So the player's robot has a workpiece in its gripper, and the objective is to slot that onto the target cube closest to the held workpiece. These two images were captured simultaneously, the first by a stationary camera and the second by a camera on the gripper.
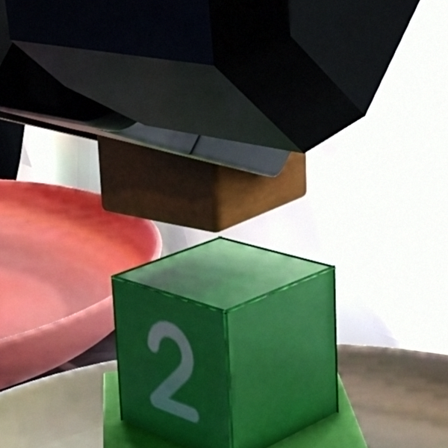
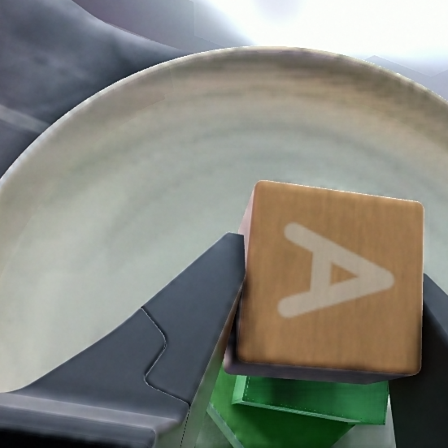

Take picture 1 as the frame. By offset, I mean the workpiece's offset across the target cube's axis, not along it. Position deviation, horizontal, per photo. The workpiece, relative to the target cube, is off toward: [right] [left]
Left
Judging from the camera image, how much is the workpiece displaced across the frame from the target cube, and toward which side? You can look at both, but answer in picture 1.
3 mm toward the left
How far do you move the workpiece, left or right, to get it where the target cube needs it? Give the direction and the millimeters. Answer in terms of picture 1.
3 mm right
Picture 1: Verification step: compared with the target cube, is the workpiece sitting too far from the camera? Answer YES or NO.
YES
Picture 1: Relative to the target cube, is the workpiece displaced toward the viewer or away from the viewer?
Away from the viewer
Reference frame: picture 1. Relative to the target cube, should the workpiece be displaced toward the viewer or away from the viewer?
Toward the viewer
